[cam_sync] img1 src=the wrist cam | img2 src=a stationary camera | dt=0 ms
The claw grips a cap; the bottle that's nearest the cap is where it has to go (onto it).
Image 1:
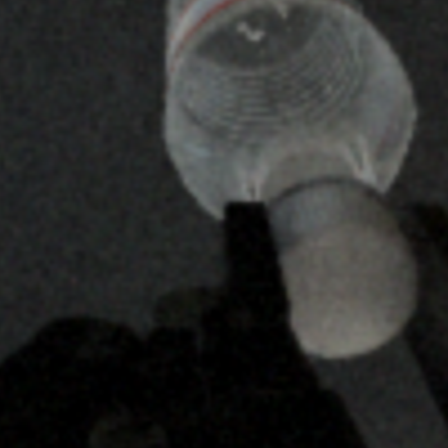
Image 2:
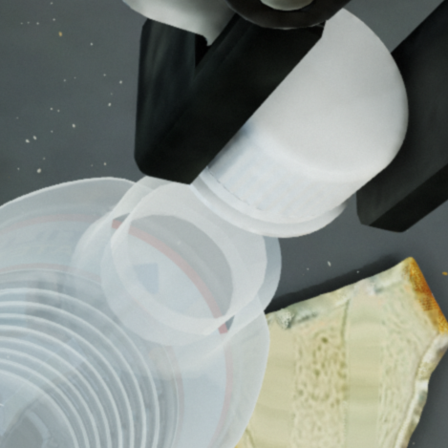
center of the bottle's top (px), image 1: (312, 200)
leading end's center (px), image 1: (324, 245)
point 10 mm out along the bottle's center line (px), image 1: (319, 222)
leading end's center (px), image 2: (263, 141)
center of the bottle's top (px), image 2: (199, 248)
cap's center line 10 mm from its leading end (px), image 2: (297, 106)
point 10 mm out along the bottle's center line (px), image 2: (224, 224)
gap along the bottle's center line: 27.8 mm
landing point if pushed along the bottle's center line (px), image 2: (189, 220)
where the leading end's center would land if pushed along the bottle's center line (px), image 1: (305, 181)
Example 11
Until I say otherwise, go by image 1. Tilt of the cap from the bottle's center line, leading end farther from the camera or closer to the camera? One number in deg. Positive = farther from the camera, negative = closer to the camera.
0.4
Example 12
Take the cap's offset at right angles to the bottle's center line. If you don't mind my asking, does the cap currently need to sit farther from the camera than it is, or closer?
farther
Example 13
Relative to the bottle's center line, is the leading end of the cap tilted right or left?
left
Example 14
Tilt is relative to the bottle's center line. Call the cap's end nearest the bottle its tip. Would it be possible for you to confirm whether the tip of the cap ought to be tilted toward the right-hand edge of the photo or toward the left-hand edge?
It ought to be tilted toward the right-hand edge.
